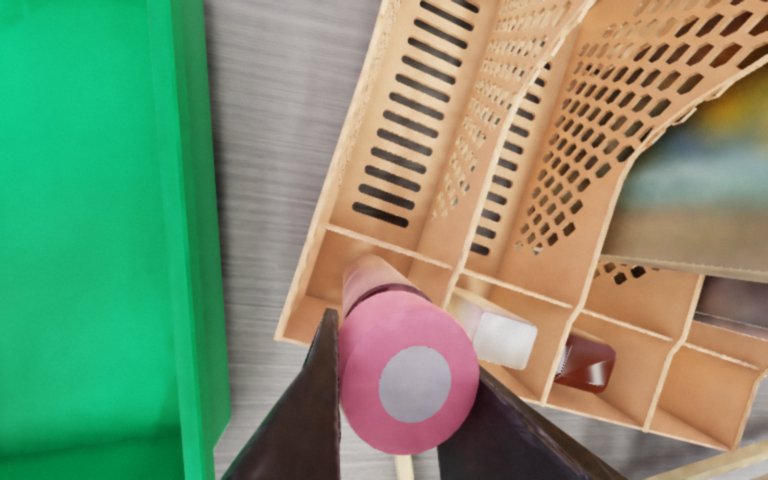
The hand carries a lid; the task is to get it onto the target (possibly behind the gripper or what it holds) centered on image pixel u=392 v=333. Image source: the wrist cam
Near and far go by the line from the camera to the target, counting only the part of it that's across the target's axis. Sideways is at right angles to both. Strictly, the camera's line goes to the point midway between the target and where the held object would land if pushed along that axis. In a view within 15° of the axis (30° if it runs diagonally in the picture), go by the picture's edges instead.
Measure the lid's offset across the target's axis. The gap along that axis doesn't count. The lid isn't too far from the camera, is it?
Yes, it is.

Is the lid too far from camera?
Yes

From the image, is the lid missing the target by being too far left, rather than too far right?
Yes

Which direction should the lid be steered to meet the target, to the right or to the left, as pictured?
It should be steered to the right.

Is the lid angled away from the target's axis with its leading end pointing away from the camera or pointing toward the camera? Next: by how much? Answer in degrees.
1° away

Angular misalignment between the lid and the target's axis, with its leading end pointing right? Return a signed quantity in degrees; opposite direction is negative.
-5

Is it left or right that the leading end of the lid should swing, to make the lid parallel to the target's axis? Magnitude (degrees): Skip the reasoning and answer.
5° right
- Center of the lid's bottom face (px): (393, 348)
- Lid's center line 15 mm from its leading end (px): (405, 367)
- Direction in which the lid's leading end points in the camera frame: [-0.22, 0.00, 0.98]
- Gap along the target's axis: 7.8 mm
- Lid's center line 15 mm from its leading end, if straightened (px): (402, 370)
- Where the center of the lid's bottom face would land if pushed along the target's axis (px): (390, 340)
